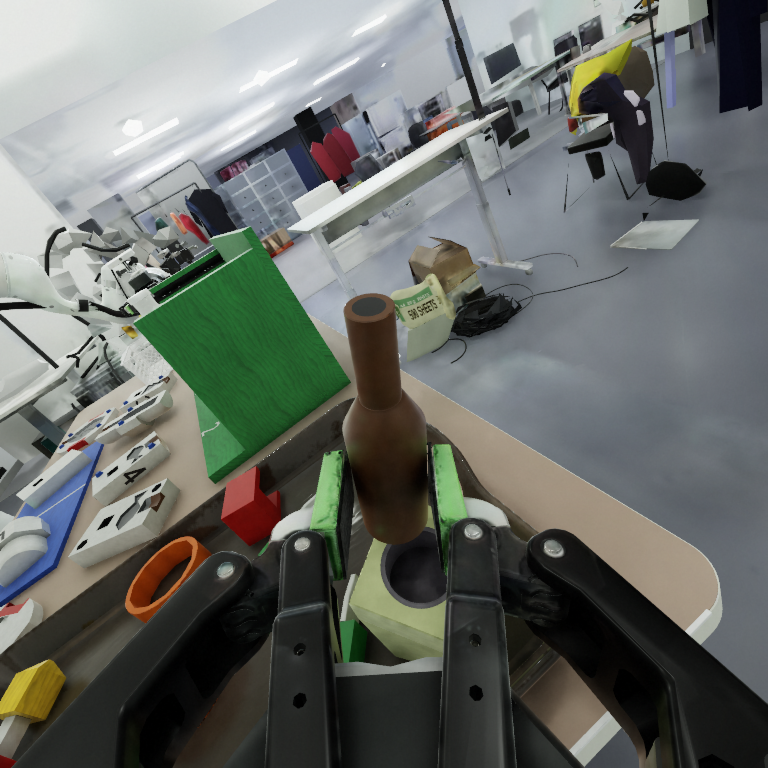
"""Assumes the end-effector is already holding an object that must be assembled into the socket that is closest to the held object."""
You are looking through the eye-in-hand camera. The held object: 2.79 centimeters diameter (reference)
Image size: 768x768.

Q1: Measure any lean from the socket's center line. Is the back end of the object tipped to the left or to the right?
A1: right
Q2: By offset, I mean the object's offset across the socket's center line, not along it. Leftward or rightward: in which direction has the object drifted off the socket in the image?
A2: Leftward
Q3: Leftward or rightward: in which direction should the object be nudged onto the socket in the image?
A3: Rightward
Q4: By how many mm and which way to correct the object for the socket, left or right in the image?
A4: 6.2 mm right
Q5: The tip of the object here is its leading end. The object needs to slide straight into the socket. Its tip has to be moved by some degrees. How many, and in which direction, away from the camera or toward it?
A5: 4 degrees, away from the camera.
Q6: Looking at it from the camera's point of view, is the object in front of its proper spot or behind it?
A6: behind
